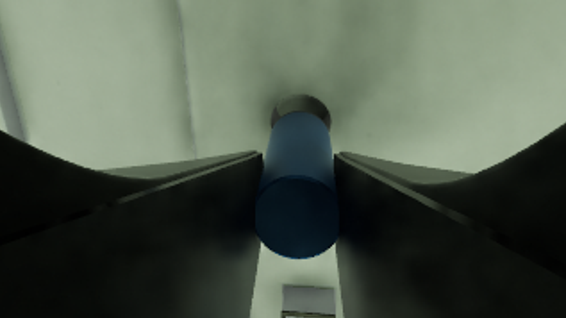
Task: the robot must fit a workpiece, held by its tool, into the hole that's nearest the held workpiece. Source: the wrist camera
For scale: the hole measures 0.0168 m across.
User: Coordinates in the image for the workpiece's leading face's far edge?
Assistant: (296, 166)
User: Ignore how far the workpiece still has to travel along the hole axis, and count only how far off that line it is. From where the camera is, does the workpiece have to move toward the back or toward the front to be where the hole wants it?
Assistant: front
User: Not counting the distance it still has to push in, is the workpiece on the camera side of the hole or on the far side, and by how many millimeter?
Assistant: On the far side, 2.0 mm.
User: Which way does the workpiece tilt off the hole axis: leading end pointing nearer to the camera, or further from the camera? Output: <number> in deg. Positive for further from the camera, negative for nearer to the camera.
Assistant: +12
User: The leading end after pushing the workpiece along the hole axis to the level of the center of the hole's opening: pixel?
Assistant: (300, 128)
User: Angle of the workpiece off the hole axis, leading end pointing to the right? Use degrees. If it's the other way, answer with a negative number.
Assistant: -1
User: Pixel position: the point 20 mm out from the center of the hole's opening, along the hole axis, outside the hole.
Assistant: (296, 158)
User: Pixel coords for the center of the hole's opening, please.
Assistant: (300, 122)
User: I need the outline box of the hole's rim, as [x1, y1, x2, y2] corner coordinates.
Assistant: [270, 94, 330, 148]
